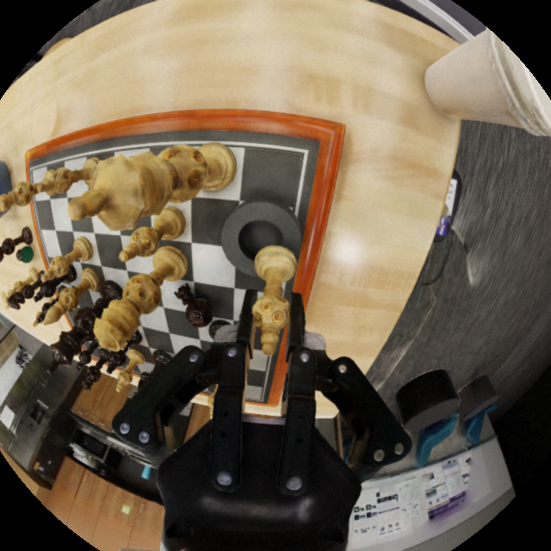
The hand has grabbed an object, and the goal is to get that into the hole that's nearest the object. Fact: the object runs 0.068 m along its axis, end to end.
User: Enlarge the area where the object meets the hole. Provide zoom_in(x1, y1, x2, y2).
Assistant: zoom_in(150, 140, 400, 390)
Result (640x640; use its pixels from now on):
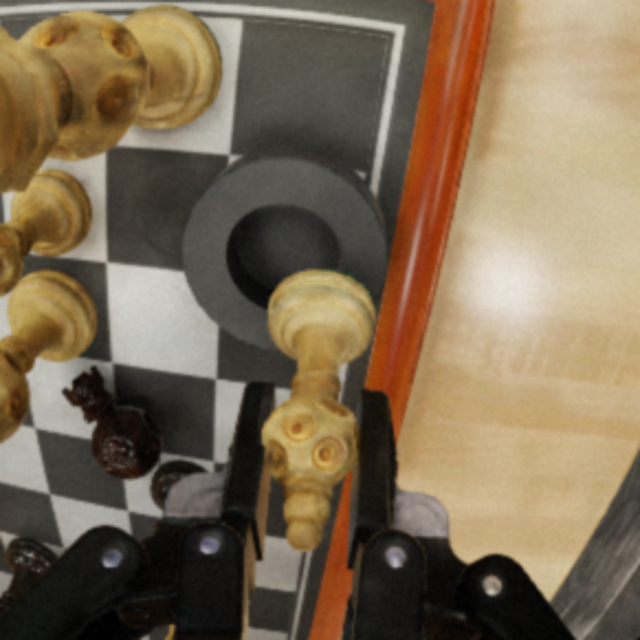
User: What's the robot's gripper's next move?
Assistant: Tilt the object's back end 3 degrees left and 15 degrees toward the camera, pivoting on its leading end. Shift the object 13 mm left and 8 mm toward the camera. Then guide it straight in.
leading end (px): (321, 309)
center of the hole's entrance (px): (282, 261)
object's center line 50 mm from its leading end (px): (309, 470)
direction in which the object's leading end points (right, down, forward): [0.05, -0.72, 0.70]
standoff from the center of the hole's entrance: 10 mm
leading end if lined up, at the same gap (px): (278, 274)
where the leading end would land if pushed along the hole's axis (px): (323, 294)
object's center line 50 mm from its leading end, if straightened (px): (308, 425)
